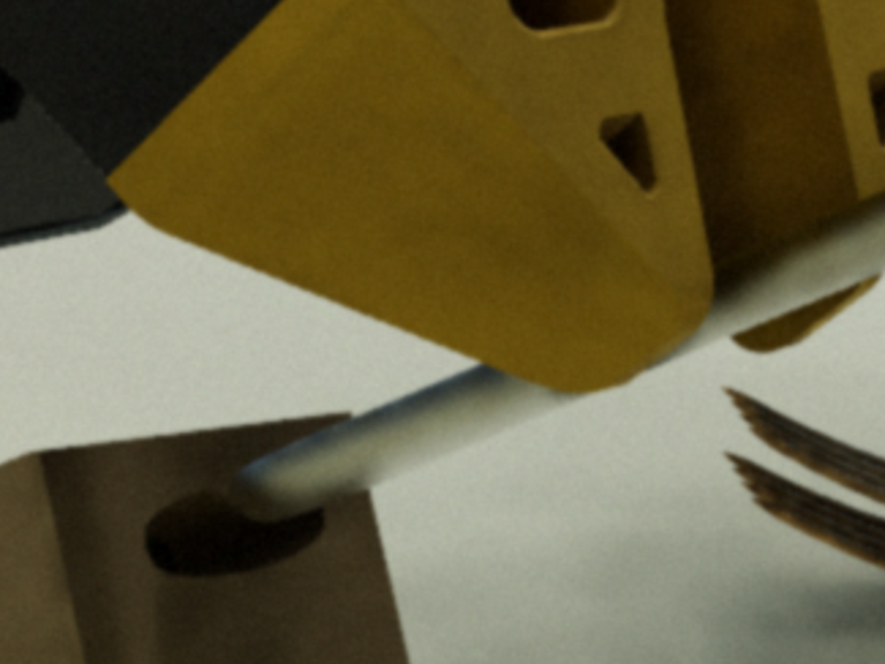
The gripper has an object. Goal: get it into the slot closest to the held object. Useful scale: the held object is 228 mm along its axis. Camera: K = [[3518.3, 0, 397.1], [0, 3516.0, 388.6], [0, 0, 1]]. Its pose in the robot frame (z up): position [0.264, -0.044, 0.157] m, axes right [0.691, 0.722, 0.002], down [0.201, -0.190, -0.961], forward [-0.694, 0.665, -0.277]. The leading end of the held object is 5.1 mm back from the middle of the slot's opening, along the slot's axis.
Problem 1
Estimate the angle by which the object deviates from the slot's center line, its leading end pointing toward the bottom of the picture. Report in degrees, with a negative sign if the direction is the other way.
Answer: 2
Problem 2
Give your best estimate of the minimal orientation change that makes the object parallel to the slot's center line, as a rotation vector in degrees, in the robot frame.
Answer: [0, 2, 0]
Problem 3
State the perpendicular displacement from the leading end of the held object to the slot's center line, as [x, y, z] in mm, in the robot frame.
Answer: [0.8, 0.0, -1.7]
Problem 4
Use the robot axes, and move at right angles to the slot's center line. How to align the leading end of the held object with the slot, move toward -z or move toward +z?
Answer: -z
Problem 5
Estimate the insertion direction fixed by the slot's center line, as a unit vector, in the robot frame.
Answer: [-0.90, 0.00, -0.44]
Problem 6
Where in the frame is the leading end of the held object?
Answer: (265, 494)
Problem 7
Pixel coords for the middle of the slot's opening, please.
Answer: (236, 528)
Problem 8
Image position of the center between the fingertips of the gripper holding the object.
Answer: (727, 351)
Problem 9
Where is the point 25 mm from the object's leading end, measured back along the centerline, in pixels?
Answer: (449, 415)
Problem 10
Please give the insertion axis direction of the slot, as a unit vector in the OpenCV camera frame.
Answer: [-0.62, 0.24, 0.74]
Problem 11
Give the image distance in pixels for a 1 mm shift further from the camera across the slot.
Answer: 9.1
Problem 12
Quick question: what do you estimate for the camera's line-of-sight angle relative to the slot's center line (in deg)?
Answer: 39°
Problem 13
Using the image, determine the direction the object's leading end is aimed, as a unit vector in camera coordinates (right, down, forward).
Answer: [-0.61, 0.27, 0.74]
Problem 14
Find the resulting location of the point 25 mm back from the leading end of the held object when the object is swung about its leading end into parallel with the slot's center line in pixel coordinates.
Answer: (452, 426)
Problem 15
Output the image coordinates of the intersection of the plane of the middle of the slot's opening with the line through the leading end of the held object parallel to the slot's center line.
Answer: (230, 507)
